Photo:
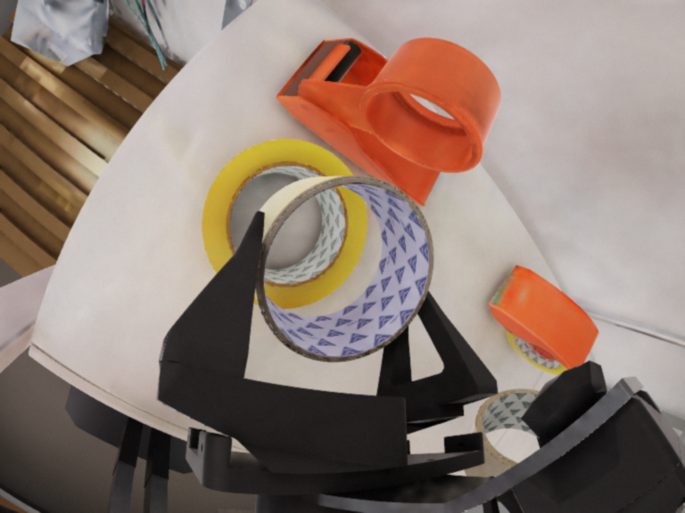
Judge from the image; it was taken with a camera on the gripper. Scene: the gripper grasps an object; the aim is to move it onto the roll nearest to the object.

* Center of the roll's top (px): x=290, y=225
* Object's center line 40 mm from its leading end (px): x=351, y=273
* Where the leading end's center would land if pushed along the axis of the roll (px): x=304, y=245
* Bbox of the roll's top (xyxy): [201, 138, 367, 309]
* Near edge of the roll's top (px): x=206, y=194
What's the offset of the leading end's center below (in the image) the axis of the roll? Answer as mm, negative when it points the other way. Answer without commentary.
+8.7
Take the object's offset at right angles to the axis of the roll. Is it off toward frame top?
No
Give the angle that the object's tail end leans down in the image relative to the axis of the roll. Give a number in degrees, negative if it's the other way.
+4
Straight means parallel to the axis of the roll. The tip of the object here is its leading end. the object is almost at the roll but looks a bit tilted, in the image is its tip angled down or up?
its tip is angled up.
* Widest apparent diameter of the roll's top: 172 px
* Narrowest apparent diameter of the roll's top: 164 px
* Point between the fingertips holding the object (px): x=338, y=249
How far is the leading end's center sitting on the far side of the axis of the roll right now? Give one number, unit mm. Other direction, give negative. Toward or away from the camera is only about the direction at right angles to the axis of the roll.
+13.3
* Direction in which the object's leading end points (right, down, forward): [-0.38, -0.23, 0.89]
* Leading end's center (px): x=321, y=252
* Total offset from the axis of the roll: 15.9 mm
